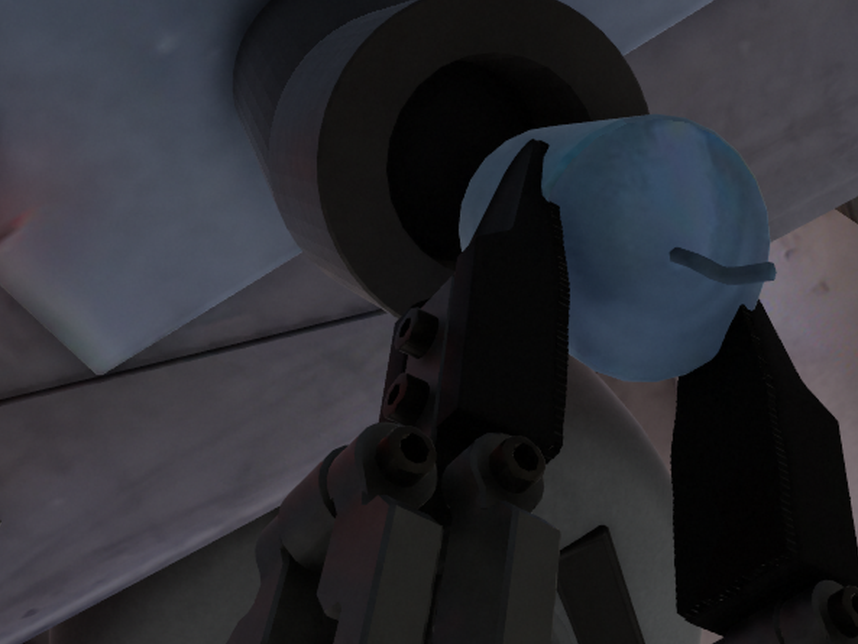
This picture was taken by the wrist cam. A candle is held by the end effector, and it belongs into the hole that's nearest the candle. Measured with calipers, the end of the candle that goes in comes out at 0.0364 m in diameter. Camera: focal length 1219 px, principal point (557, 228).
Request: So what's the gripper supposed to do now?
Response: Move the candle 8.3 mm up in the image and 9.7 mm closer to the camera. Then guide it straight in.
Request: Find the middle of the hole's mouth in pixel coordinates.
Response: (497, 166)
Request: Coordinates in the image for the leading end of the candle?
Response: (548, 224)
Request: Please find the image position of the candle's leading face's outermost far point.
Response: (633, 239)
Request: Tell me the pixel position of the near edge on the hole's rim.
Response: (388, 146)
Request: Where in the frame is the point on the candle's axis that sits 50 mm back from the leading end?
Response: (690, 257)
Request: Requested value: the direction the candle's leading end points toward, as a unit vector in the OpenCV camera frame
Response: [-0.39, -0.09, 0.92]
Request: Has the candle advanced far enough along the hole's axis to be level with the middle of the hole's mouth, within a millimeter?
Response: No
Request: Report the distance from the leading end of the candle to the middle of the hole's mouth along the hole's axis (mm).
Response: 3.7 mm
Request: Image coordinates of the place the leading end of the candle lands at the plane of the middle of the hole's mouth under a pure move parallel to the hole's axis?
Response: (540, 223)
